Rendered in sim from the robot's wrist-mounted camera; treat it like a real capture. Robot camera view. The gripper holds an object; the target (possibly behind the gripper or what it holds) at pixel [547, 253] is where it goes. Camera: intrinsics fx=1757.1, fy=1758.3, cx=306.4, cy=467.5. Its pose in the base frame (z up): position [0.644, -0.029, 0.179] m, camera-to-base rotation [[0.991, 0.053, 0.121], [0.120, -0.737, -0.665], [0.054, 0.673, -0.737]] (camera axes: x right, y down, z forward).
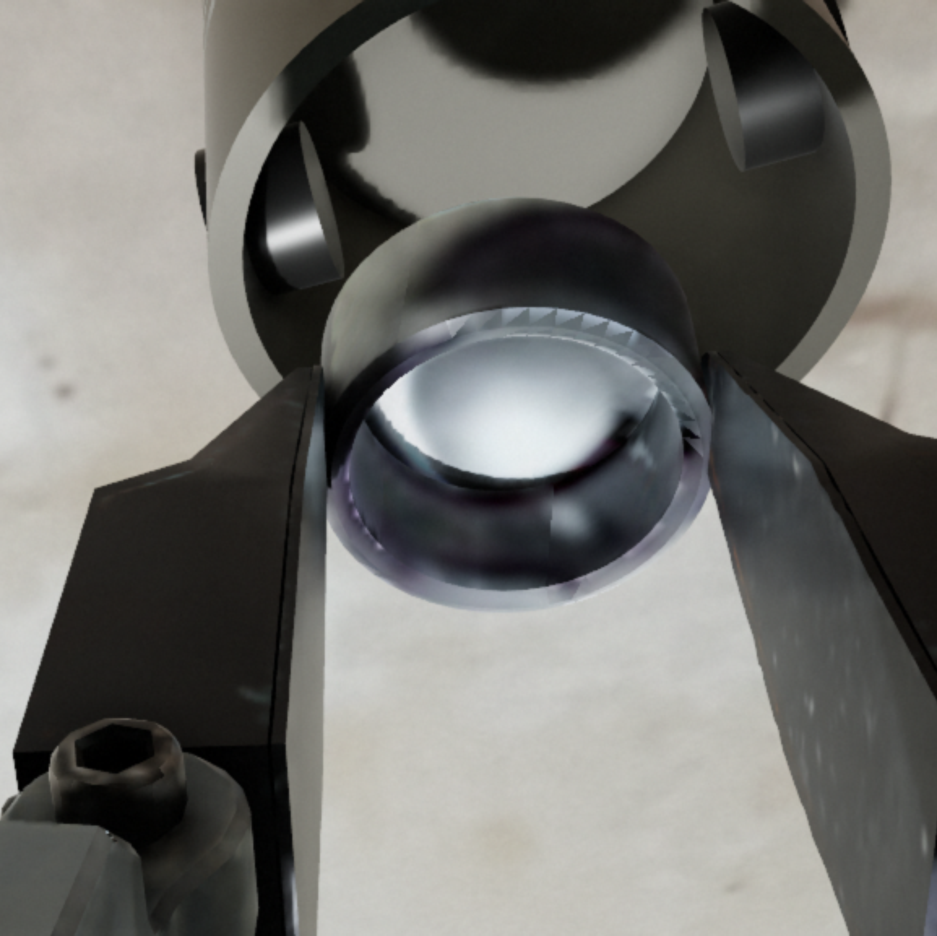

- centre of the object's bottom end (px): (504, 349)
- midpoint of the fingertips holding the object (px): (511, 394)
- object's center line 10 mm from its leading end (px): (514, 427)
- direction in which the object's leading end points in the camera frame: [0.01, -0.65, 0.76]
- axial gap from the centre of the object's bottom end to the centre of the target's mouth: 18.0 mm
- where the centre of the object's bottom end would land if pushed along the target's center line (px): (476, 221)
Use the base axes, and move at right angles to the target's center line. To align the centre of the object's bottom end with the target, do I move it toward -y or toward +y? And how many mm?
2.9 mm -y
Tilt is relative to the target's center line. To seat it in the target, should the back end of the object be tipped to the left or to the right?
right
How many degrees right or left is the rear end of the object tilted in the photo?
3° left.
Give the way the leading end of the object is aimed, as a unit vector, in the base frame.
[0.07, -0.03, -1.00]
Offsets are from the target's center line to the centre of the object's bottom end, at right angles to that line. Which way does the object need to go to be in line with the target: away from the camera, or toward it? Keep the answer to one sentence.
It needs to go away from the camera.
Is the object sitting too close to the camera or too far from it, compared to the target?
Too close
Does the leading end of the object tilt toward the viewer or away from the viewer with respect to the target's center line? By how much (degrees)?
3° away
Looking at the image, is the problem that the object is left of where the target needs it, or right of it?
It's left of it.
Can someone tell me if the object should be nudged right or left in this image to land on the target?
It should be nudged right.
